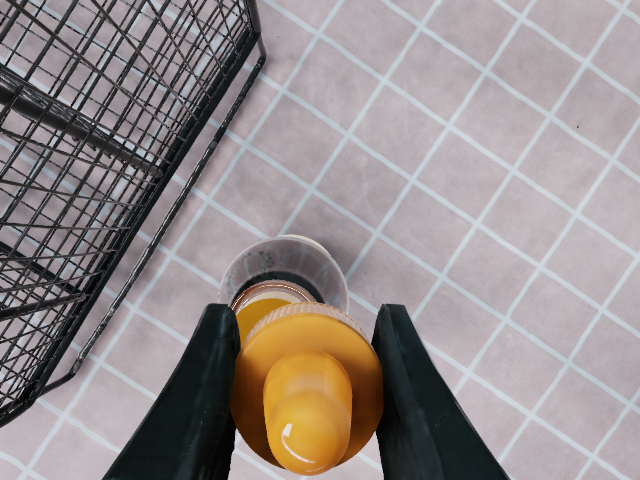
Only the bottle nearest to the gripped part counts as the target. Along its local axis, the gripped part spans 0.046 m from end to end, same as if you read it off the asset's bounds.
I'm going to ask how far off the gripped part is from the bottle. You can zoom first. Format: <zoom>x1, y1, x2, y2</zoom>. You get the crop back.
<zoom>160, 200, 440, 480</zoom>
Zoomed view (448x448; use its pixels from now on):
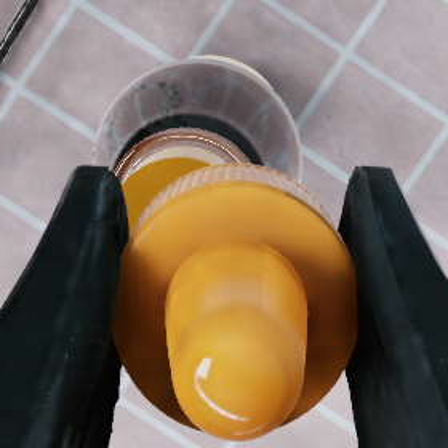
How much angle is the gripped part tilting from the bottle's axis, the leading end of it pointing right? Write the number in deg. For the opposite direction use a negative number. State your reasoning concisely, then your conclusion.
Leading end at [234, 274]
30 mm back along its center line: [235, 335]
If it were straight, that would be at [233, 362]
The difference has a component of 1.6 px right
At about 9.66 px/mm, that's 1.6 / 9.66 = 0.2 mm
Its back end leans asin(0.2 / 30) = 0° that way
Answer: 0
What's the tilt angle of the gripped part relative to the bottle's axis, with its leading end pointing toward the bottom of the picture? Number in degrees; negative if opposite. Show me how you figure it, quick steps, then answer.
Leading end at [234, 274]
30 mm back along its center line: [235, 335]
If it were straight, that would be at [233, 362]
The difference has a component of 27.0 px toward the top of the picture
At about 9.54 px/mm, that's 27.0 / 9.54 = 2.8 mm
Its back end leans asin(2.8 / 30) = 5° that way, so its leading end points toward the bottom of the picture
Answer: 5
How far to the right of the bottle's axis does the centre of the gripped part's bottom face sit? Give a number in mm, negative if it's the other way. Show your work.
Leading end at [234, 274], bottle at [178, 228]
Gap along the axis ≈ 26.2 mm
Pushed straight on, it lands at [235, 229]
Its miss has a component of 57.4 px right
Scale that way ≈ 5.64 px/mm
Offset = 57.4 / 5.64 = 10.2 mm
Answer: 10.2
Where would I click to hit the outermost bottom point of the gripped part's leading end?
[235, 387]
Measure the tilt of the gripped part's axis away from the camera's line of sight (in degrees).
12 degrees
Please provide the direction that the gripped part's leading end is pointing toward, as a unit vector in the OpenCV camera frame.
[-0.03, 0.07, 1.00]
